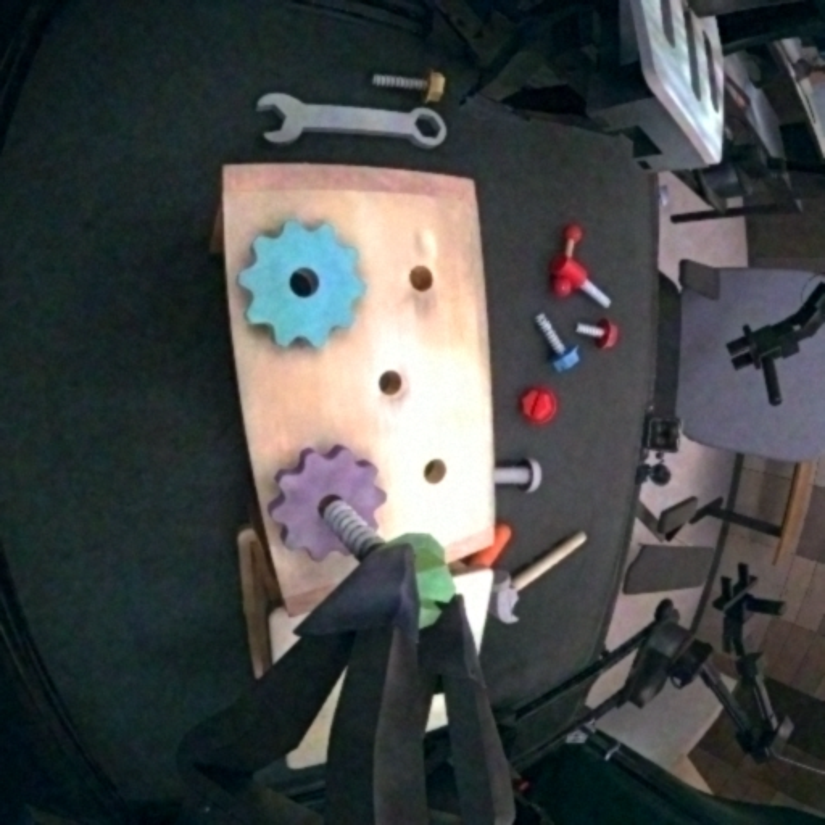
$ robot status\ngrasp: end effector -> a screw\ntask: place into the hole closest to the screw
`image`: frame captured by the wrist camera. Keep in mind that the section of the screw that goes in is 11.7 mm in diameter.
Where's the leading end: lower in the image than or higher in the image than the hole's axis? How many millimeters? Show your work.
Leading end at (334, 510), hole at (331, 507)
Gap along the axis ≈ 16.7 mm
Pushed straight in, it lands at (322, 497)
Its miss has a component of 12.1 px up in the image
Scale that way ≈ 2.16 px/mm
Offset = 12.1 / 2.16 = 5.6 mm
So: Higher, 5.6 mm
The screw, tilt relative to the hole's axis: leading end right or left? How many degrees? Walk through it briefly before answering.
Leading end at (334, 510)
50 mm back along its center line: (406, 585)
If it were straight, that would be at (391, 569)
The difference has a component of 16.0 px right
At about 3.09 px/mm, that's 16.0 / 3.09 = 5.2 mm
Its back end leans asin(5.2 / 50) = 6° that way, so its leading end points left
So: Left, 6°
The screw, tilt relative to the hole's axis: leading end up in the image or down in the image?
Up
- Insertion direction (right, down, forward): [-0.49, -0.15, 0.86]
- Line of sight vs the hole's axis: 28°
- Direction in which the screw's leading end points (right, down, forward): [-0.57, -0.29, 0.77]
